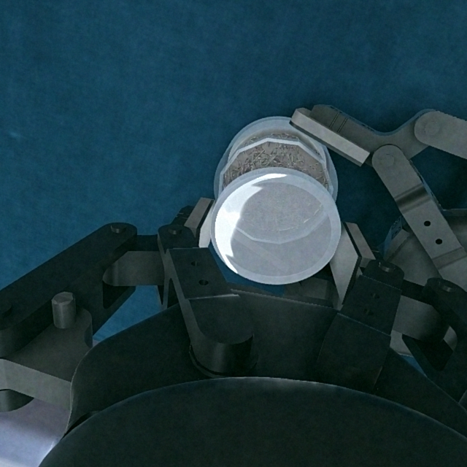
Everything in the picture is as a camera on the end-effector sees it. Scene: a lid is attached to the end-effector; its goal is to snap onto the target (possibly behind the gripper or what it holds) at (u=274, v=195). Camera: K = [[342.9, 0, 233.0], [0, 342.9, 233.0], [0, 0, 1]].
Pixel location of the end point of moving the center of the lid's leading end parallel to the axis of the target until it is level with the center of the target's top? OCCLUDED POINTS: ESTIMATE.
(274, 223)
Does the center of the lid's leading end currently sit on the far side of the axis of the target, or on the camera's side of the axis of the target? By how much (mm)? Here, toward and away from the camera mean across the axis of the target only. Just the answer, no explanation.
Far side, 14.6 mm
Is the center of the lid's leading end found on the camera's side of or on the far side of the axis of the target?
Far side
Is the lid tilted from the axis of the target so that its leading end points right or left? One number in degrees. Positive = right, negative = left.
0
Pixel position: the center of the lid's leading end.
(274, 226)
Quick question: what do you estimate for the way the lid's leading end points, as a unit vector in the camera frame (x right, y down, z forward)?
[0.13, -0.52, 0.84]
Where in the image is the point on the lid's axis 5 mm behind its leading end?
(273, 232)
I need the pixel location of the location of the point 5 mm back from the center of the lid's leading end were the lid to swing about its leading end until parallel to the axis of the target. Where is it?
(273, 232)
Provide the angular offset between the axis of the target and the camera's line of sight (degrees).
24 degrees
